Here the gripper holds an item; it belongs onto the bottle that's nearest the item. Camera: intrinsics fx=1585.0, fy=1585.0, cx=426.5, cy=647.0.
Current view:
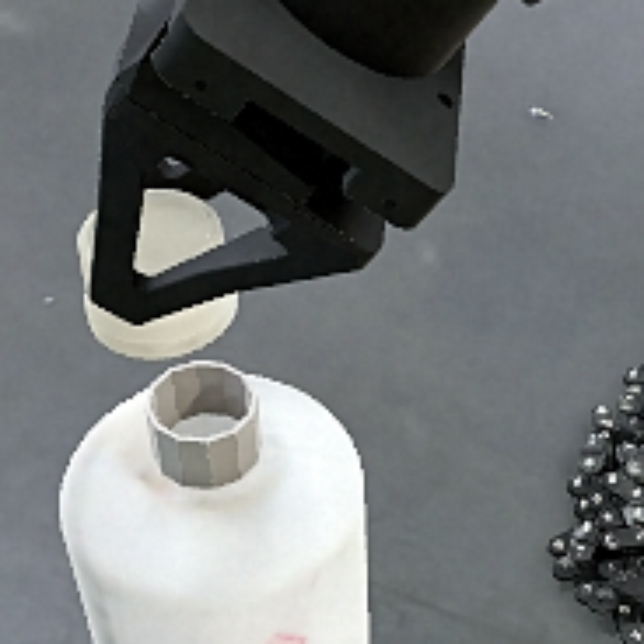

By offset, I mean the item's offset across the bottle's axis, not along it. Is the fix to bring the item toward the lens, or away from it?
Away from the lens, 3.7 mm.
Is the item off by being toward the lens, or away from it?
Toward the lens, 3.7 mm.
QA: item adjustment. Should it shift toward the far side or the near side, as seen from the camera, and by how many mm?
Far side, 3.7 mm
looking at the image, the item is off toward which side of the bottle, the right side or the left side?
the left side
